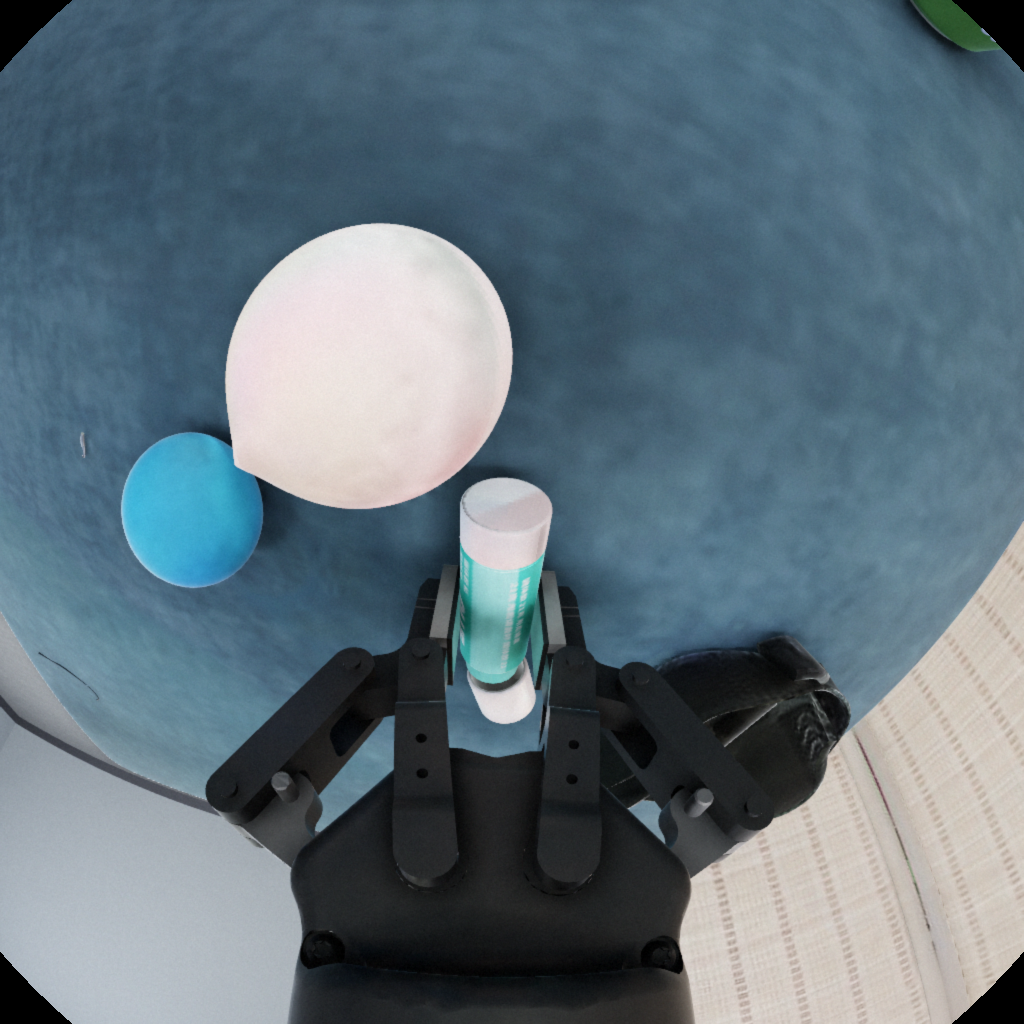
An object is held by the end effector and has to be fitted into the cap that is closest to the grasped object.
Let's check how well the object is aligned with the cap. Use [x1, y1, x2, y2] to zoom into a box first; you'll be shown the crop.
[370, 500, 630, 760]
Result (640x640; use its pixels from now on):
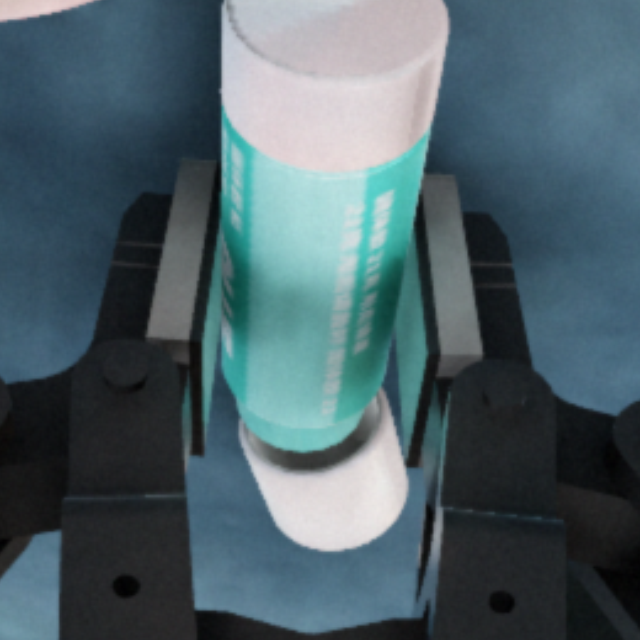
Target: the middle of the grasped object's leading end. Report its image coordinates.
[300, 396]
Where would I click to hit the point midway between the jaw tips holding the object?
[313, 246]
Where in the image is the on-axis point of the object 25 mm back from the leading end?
[309, 304]
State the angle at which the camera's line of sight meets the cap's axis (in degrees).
38
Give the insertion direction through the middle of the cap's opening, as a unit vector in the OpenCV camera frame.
[0.17, 0.81, 0.55]
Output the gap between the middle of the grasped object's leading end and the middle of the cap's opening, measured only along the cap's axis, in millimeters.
8.6
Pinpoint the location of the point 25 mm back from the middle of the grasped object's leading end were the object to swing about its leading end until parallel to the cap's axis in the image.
[266, 294]
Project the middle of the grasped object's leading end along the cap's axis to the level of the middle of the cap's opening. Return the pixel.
[310, 427]
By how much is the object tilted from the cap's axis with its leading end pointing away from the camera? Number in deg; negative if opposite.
9
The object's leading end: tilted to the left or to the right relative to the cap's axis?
left
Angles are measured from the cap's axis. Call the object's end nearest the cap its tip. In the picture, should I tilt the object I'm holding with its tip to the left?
No
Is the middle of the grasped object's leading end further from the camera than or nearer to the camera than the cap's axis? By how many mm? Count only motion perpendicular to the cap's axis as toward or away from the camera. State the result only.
2.1 mm nearer
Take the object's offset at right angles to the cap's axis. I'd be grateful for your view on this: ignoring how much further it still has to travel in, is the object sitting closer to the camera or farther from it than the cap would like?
closer
